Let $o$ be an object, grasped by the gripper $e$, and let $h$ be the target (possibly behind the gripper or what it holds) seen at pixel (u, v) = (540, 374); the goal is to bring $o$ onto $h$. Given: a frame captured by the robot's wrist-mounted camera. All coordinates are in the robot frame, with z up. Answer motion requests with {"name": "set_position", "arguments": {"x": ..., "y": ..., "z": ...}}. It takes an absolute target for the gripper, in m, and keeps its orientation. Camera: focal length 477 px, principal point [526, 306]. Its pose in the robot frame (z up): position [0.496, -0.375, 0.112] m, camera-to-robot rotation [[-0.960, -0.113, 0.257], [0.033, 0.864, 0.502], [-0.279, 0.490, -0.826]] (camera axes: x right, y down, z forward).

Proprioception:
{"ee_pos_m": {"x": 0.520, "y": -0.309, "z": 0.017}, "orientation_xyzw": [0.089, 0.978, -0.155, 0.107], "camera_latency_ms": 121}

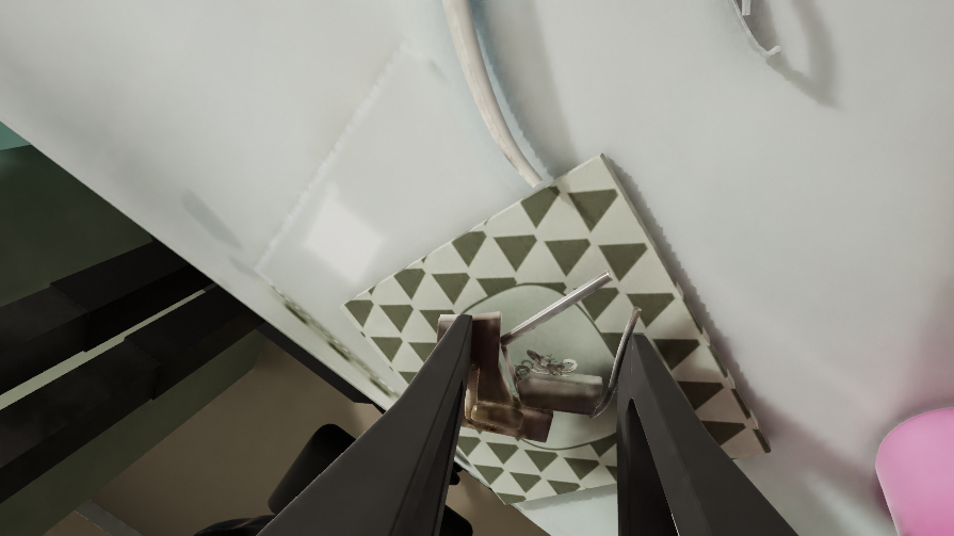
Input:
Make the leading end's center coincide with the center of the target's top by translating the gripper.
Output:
{"name": "set_position", "arguments": {"x": 0.520, "y": -0.296, "z": 0.004}}
